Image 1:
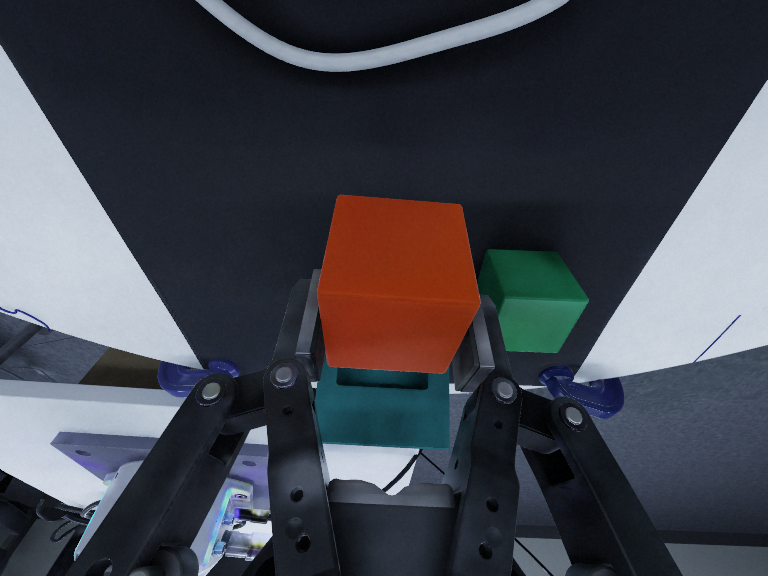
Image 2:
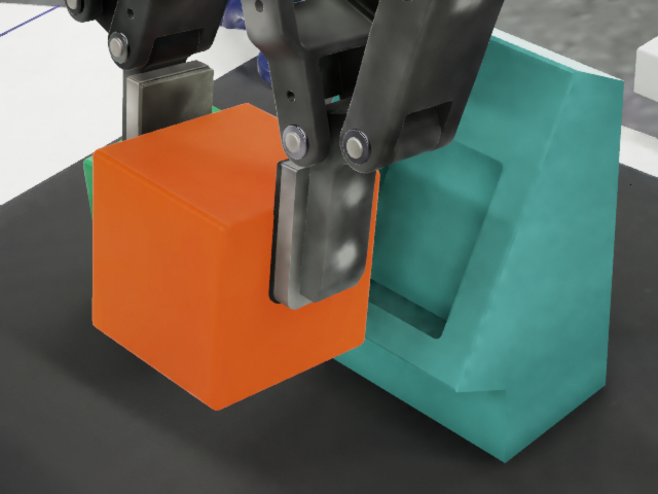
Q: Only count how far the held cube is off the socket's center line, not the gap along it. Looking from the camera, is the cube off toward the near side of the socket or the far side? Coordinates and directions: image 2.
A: Far side
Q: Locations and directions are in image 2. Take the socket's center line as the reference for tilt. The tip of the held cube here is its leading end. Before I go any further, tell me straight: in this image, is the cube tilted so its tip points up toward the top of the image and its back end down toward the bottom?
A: Yes
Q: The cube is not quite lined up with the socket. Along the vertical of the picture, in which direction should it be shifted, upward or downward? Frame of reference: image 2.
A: Upward
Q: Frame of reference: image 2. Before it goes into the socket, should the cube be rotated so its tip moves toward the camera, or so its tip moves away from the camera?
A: It should be rotated so its tip moves away from the camera.
